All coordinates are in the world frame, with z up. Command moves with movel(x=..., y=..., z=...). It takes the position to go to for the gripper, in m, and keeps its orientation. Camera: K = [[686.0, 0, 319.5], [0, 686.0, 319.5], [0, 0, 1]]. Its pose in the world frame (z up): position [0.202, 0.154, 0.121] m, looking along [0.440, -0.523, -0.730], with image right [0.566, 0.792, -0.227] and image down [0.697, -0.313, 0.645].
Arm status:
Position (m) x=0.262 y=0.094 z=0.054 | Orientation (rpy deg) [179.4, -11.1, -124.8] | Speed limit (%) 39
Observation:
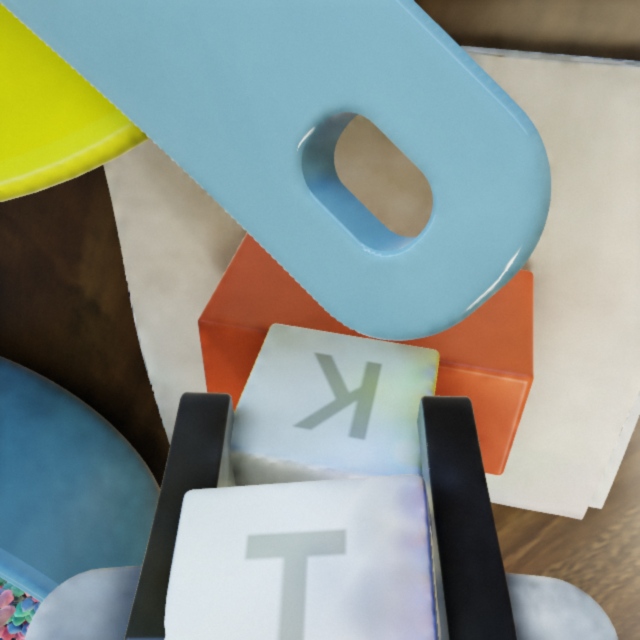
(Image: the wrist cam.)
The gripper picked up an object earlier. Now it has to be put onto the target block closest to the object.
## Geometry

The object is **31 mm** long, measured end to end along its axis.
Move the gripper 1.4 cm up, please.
movel(x=0.262, y=0.094, z=0.068)
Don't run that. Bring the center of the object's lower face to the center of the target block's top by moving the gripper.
movel(x=0.270, y=0.085, z=0.046)
